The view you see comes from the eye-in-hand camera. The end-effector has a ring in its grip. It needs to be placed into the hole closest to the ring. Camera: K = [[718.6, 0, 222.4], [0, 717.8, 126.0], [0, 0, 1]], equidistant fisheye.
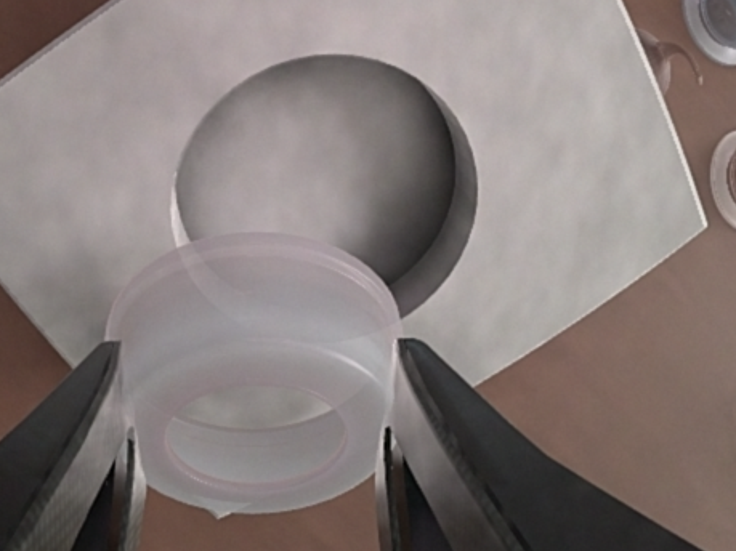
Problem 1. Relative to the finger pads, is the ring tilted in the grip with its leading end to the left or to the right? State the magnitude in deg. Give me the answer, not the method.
0°
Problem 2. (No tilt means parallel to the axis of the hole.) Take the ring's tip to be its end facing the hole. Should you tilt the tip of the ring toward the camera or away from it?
away
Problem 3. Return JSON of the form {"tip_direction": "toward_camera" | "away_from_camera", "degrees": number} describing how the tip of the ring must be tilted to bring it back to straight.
{"tip_direction": "away_from_camera", "degrees": 12}
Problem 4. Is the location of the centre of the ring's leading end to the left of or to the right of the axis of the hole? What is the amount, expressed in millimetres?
Left, 15.0 mm
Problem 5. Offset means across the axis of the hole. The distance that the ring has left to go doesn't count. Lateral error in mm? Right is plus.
-15.0 mm
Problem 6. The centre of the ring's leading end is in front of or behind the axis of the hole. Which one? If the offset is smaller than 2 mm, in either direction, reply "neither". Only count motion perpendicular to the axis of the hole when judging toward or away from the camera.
Behind
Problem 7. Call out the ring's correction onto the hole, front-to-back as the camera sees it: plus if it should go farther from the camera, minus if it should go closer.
-17.2 mm
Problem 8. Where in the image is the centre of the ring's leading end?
(253, 346)
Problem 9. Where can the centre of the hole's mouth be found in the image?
(328, 210)
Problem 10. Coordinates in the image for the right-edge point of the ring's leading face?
(400, 323)
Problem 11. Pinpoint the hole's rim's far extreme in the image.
(350, 339)
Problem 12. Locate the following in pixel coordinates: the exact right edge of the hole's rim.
(477, 176)
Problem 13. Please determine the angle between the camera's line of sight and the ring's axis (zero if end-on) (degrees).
46°
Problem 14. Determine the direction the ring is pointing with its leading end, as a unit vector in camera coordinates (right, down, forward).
[0.01, -0.48, 0.88]
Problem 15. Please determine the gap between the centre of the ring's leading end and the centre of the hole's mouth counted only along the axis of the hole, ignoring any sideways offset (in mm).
5.8 mm
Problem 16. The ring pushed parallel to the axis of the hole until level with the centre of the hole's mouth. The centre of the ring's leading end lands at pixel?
(252, 327)
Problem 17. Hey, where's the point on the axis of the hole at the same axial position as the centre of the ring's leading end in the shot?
(334, 225)
